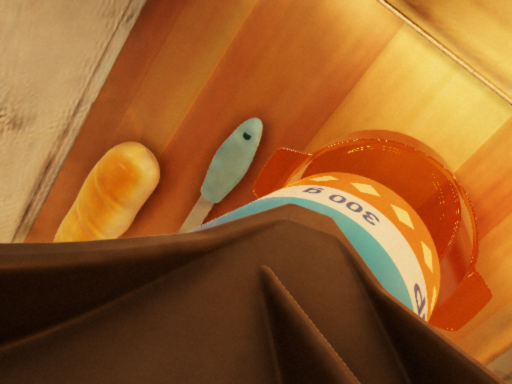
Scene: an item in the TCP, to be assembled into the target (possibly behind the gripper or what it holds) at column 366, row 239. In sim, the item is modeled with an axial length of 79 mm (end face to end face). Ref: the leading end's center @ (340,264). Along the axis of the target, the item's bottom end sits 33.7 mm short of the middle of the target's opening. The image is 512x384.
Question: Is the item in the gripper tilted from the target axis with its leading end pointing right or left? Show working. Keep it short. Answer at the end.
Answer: Leading end at (340,264)
10 mm back along its center line: (330,274)
If it were straight, that would be at (336,277)
The difference has a component of 6.6 px left
At about 3.11 px/mm, that's 6.6 / 3.11 = 2.1 mm
Its tail end leans asin(2.1 / 10) = 12° that way, so its leading end points right
Final answer: Right

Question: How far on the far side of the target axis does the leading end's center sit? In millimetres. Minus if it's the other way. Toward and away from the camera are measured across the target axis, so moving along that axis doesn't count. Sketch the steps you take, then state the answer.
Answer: Leading end at (340,264), target at (366,239)
Gap along the axis ≈ 33.7 mm
Pushed straight in, it lands at (352,228)
Its miss has a component of 6.6 px to the near side
Scale that way ≈ 2.23 px/mm
Offset = 6.6 / 2.23 = 3.0 mm
Final answer: -3.0

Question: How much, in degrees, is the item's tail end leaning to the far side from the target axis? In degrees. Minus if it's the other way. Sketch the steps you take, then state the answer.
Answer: Leading end at (340,264)
10 mm back along its center line: (330,274)
If it were straight, that would be at (336,277)
The difference has a component of 0.4 px to the near side
At about 2.69 px/mm, that's 0.4 / 2.69 = 0.1 mm
Its tail end leans asin(0.1 / 10) = 1° that way, so its leading end points to the far side
Final answer: -1
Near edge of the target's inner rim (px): (394,146)
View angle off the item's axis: 29 deg
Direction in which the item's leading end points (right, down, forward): [0.50, -0.22, 0.84]
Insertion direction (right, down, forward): [0.31, -0.29, 0.90]
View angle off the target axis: 23 deg
